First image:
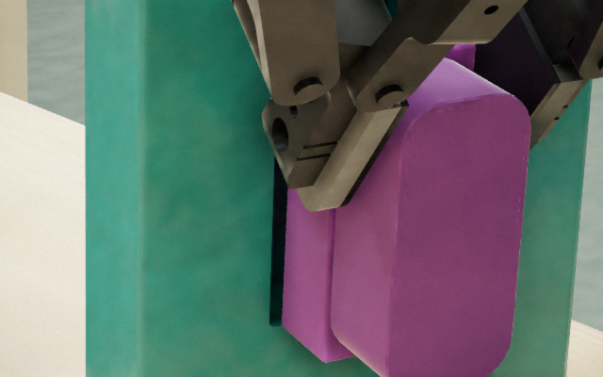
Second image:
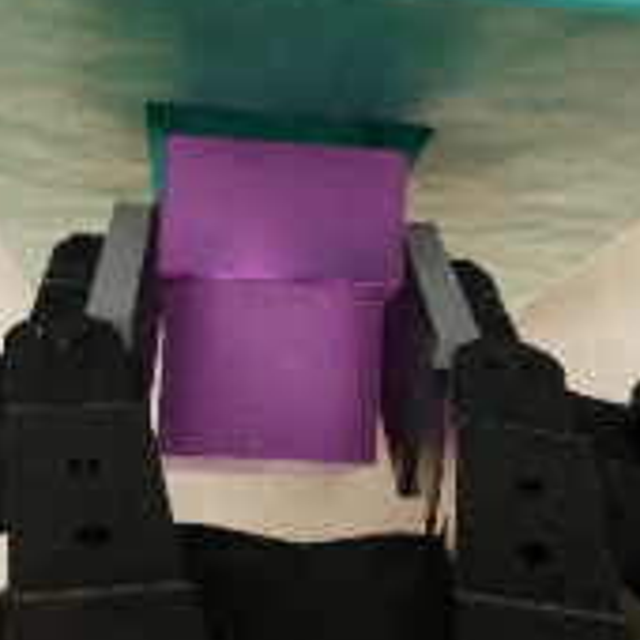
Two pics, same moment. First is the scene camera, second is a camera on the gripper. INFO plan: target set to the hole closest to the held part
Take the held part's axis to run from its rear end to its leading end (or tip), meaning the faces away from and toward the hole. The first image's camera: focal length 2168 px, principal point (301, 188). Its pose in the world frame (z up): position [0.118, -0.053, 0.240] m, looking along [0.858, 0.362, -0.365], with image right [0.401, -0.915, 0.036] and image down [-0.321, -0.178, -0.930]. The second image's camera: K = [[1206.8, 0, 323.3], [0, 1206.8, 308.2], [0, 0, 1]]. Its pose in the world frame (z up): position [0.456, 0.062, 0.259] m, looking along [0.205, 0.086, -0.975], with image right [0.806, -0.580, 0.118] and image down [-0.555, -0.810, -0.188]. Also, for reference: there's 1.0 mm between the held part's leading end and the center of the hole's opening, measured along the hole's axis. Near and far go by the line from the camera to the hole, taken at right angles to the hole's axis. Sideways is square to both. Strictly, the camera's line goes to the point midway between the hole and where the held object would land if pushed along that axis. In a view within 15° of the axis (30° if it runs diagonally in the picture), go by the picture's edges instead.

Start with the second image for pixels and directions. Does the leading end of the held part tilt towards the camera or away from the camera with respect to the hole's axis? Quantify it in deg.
1 deg towards
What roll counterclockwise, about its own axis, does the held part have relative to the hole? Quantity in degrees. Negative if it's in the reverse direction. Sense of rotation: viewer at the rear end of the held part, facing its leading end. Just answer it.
0
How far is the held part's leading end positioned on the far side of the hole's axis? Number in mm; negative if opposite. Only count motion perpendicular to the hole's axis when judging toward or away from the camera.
2.8
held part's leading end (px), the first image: (354, 173)
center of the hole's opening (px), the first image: (352, 158)
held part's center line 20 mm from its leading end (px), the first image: (405, 210)
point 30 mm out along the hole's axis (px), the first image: (429, 210)
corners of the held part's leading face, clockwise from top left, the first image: (294, 32), (429, 15), (409, 302), (280, 328)
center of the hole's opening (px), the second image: (272, 193)
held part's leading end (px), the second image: (269, 205)
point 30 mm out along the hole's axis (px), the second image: (259, 394)
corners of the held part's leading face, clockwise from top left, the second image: (164, 132), (408, 150), (343, 255), (169, 244)
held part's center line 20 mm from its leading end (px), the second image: (263, 336)
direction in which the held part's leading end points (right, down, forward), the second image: [0.04, -0.98, 0.17]
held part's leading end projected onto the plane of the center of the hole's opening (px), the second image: (270, 198)
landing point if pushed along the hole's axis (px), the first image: (352, 172)
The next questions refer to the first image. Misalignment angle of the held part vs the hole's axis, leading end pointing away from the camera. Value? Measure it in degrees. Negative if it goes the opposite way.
-1
